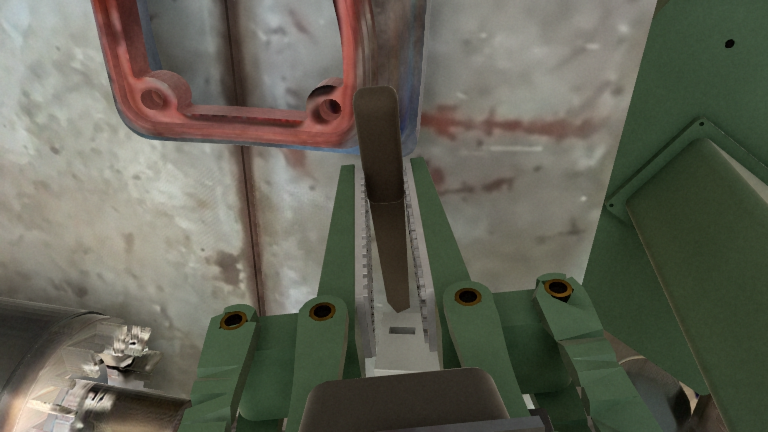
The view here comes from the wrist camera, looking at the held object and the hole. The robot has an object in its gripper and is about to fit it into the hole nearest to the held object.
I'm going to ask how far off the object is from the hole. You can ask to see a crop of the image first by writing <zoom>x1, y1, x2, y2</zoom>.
<zoom>350, 240, 450, 340</zoom>
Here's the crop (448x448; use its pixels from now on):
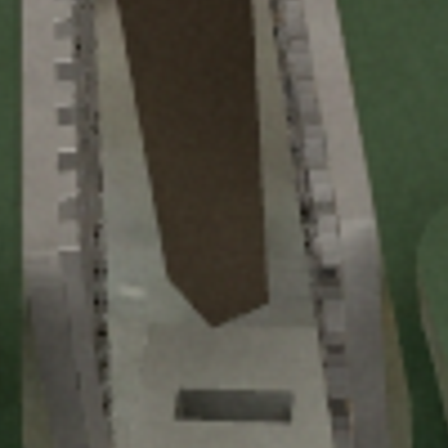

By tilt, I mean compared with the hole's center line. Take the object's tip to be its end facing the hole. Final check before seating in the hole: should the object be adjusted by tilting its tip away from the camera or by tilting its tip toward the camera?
It should be adjusted by tilting its tip 5° toward the camera.

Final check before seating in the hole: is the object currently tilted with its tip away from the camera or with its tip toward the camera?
It is tilted with its tip 5° away from the camera.

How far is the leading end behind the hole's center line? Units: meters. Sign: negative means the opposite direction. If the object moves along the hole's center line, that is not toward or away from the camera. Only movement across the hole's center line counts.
0.0004

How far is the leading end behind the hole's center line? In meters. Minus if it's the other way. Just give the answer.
0.0004

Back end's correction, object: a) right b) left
b

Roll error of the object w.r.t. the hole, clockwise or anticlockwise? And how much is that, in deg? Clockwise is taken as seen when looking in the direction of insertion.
9° anticlockwise

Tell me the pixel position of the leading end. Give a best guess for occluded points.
(220, 322)

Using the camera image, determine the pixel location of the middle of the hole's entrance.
(234, 405)

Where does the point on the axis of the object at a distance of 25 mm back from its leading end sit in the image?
(203, 179)

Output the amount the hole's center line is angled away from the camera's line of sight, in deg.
36

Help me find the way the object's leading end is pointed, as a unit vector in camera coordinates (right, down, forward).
[0.08, 0.68, 0.73]

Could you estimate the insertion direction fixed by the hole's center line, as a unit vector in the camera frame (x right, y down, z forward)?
[0.12, 0.73, 0.67]

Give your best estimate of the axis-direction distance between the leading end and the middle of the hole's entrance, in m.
0.0142

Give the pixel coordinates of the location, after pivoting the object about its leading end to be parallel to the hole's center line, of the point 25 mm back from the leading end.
(193, 165)

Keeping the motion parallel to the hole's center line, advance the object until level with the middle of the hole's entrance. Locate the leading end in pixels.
(234, 402)
